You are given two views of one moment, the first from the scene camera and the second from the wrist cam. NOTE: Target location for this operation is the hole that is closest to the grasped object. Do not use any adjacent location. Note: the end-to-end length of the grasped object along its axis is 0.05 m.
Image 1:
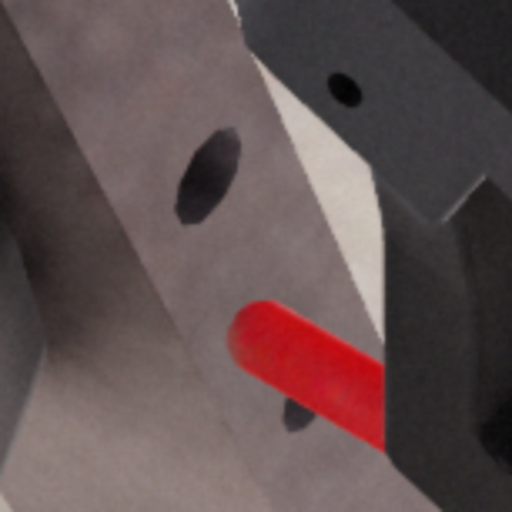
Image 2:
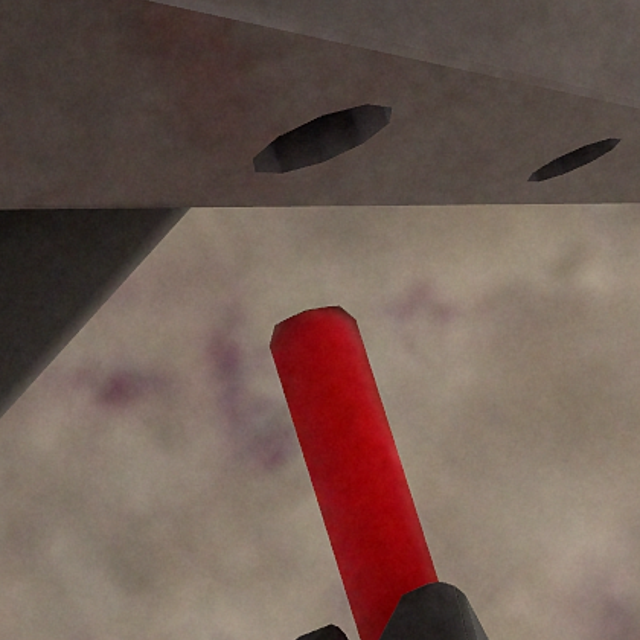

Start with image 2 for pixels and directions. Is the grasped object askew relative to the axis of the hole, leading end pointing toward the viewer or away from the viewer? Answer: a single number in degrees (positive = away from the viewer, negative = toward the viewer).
0
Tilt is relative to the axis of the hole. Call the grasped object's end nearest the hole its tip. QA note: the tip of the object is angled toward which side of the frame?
Right
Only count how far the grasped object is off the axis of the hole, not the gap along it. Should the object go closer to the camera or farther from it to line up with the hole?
Closer
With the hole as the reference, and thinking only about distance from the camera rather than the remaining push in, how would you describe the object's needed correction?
Closer to the camera
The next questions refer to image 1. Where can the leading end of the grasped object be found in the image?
[239, 323]
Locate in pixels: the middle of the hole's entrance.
[208, 176]
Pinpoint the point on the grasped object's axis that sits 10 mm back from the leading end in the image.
[332, 378]
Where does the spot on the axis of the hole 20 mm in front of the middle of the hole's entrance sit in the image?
[405, 277]
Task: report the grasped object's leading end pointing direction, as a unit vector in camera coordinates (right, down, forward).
[-0.82, -0.46, 0.35]
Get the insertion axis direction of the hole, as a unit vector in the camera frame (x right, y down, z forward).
[-0.85, -0.43, 0.30]
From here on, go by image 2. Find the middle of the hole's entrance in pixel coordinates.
[322, 140]
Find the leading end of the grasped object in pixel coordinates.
[305, 310]
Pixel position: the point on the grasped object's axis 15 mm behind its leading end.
[372, 524]
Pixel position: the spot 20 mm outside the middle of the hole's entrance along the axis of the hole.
[445, 449]
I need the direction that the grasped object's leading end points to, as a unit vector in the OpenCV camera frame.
[-0.30, -0.95, 0.07]
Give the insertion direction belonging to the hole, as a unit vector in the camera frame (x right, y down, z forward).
[-0.37, -0.93, 0.07]
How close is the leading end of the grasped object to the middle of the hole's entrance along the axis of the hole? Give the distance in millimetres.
8 mm
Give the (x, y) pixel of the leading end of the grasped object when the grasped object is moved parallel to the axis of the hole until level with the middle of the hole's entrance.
[263, 202]
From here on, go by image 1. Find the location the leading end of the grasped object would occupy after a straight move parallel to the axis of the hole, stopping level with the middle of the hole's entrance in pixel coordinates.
[162, 283]
